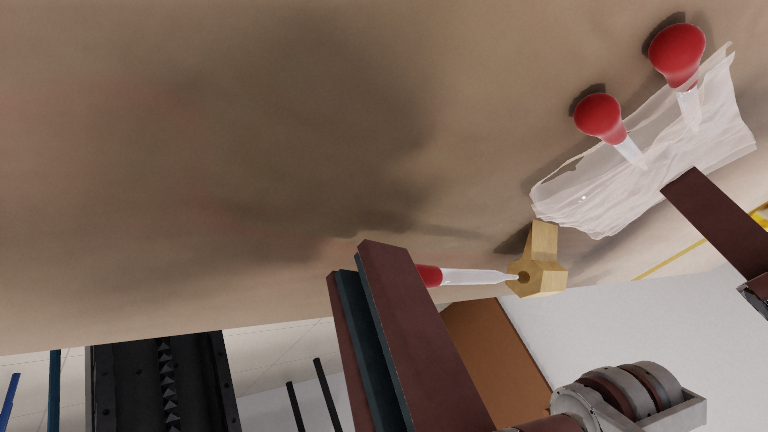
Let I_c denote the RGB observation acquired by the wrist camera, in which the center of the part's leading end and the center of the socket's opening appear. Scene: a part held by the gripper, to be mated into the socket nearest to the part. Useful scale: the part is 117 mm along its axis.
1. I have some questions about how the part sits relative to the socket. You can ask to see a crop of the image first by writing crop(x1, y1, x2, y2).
crop(450, 220, 550, 320)
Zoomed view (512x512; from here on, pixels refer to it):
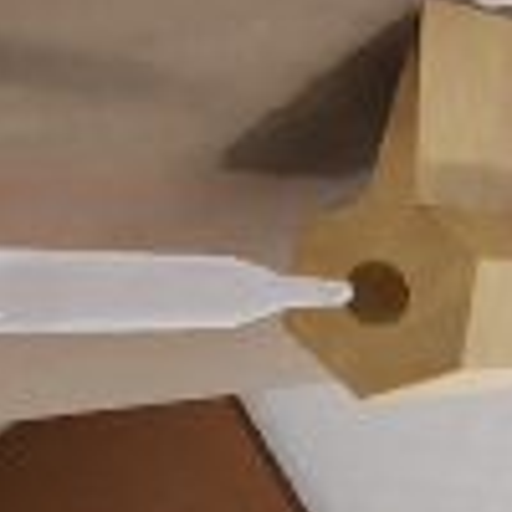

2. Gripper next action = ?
It's lined up and straight, so push it straight in.
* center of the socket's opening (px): (376, 293)
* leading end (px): (340, 292)
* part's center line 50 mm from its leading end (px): (104, 290)
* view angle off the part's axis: 24 degrees
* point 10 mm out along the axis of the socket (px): (337, 293)
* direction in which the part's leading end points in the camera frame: [0.68, 0.12, 0.72]
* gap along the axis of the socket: 10.3 mm
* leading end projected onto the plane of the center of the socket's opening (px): (379, 292)
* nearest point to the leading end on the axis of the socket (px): (336, 293)
